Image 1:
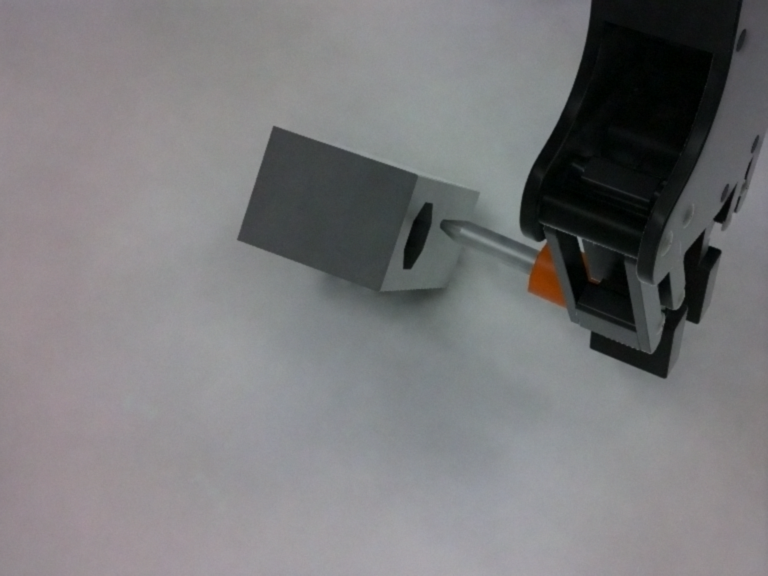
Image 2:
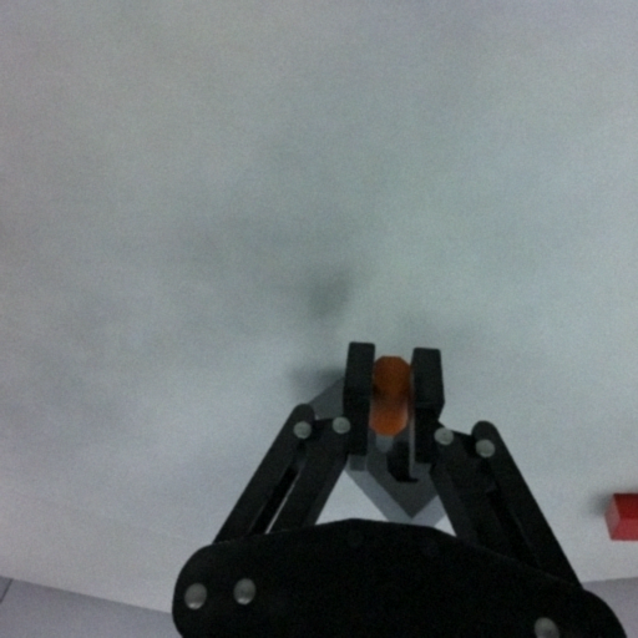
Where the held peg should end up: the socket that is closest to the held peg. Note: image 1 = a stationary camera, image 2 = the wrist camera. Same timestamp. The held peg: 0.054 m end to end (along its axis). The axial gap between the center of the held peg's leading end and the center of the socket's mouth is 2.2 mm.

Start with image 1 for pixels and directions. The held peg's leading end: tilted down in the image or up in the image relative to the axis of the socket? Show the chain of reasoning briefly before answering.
Leading end at [441, 223]
20 mm back along its center line: [516, 255]
If it were straight, that would be at [520, 250]
The difference has a component of 5.6 px down in the image
At about 4.31 px/mm, that's 5.6 / 4.31 = 1.3 mm
Its back end leans asin(1.3 / 20) = 4° that way, so its leading end points up in the image
So: up
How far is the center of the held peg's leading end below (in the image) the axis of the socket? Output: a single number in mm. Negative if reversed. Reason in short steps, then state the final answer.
Leading end at [441, 223], socket at [418, 236]
Gap along the axis ≈ 2.2 mm
Pushed straight in, it lands at [432, 220]
Its miss has a component of 19.9 px up in the image
Scale that way ≈ 4.27 px/mm
Offset = 19.9 / 4.27 = 4.7 mm
So: -4.7
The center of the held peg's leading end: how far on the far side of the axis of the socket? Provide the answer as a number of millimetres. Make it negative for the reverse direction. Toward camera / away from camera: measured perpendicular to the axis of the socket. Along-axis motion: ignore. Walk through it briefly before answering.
Image 1: leading end at [441, 223], socket at [418, 236]
Image 2: leading end at [383, 450], socket at [406, 461]
Let g be the gap along the axis, d the offset away from image 1's camera, and s the offset downward in image 1
s ≈ -4.6 mm
In image 1 it looks 4.2 mm out along the axis: 0.97 g + 0.25 d = 4.2
In image 2 it looks -8.8 mm across the axis (right is positive): -0.65 d + 0.76 s = -8.8
Solving: g = 2.2 mm, d = 8.2 mm
So: 8.2
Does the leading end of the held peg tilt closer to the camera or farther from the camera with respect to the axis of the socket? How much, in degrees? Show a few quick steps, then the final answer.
If it were straight, the held peg would be seen about 76° from end-on
It's seen about 72° from end-on
Its back end leans 76 - 72 = 4° closer to the camera, so its leading end points farther from the camera
So: farther, 4°
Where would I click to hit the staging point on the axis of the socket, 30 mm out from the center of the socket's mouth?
[539, 279]
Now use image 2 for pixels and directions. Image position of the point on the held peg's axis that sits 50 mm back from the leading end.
[390, 380]
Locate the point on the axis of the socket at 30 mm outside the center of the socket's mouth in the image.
[405, 423]
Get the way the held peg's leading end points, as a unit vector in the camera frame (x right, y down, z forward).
[0.06, 0.65, 0.76]
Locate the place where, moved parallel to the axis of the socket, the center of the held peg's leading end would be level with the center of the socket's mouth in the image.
[383, 452]
